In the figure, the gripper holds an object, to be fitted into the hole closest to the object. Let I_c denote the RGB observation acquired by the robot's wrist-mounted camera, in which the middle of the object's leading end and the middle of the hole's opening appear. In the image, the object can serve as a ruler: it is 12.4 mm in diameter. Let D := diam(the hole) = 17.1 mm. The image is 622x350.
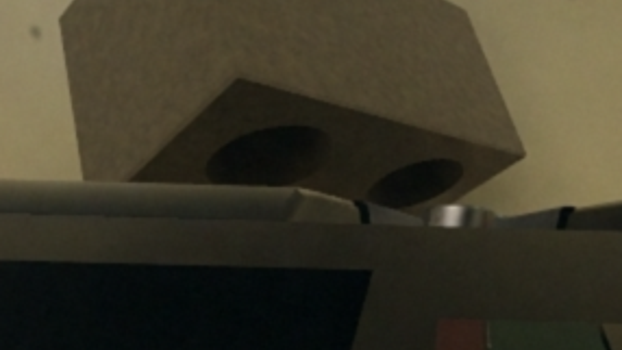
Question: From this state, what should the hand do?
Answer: Tilt the object's rear end 21 deg to the right and 12 deg toward the viewer, pivoting on its leading end. Shift the object 5.3 mm to the left. Then push it straight in.
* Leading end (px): [458, 209]
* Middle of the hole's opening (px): [415, 185]
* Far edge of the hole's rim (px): [422, 202]
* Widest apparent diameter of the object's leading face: 77 px
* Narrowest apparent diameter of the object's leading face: 10 px
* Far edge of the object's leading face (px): [461, 214]
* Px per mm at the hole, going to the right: 6.0
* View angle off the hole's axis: 67 deg
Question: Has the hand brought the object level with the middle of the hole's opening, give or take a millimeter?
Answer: No
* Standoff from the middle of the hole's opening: 7.1 mm
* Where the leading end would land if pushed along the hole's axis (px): [444, 171]
